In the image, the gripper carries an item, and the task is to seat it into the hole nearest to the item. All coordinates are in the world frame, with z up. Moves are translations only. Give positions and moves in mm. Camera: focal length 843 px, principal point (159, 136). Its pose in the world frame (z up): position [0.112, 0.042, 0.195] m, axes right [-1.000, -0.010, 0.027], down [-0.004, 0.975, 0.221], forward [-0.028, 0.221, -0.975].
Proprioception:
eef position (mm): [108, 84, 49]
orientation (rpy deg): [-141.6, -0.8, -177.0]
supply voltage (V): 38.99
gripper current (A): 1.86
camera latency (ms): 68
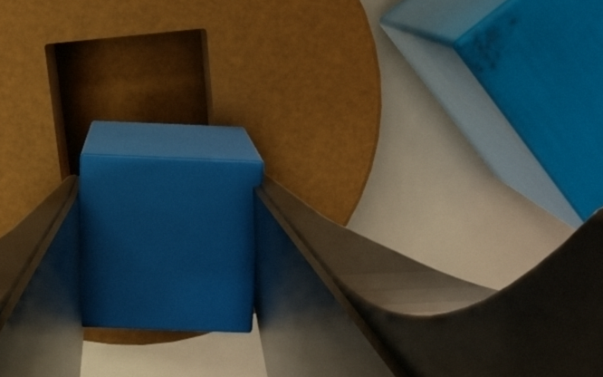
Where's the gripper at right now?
[108, 84, 49]
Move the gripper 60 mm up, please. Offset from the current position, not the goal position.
[0, 0, 60]
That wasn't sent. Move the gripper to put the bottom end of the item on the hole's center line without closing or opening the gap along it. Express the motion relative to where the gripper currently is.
[6, -16, 0]
